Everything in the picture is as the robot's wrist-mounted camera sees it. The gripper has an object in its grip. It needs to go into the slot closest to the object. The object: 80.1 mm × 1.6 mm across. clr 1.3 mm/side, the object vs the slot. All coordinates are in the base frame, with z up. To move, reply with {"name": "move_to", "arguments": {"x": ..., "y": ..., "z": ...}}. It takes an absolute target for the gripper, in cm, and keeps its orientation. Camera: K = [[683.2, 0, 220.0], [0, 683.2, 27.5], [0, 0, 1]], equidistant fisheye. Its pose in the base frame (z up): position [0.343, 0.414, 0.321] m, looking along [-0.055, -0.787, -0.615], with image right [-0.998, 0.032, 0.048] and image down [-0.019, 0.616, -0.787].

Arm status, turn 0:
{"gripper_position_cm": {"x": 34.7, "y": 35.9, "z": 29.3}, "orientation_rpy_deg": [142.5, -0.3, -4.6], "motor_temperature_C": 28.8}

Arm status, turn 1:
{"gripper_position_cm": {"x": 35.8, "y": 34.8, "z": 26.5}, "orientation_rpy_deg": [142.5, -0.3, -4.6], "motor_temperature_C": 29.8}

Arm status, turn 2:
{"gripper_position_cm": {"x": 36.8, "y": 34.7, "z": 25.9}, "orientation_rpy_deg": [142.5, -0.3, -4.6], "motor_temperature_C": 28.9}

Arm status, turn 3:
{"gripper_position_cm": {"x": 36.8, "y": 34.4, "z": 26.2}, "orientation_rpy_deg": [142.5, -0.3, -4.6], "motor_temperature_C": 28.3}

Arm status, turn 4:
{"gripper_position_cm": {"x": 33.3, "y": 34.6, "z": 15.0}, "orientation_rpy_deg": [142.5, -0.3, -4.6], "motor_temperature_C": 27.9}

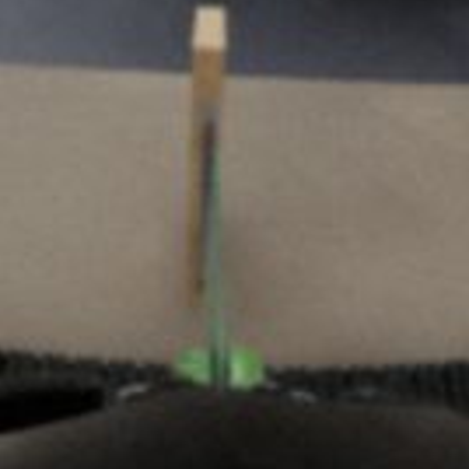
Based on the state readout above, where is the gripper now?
{"x": 33.3, "y": 34.6, "z": 15.0}
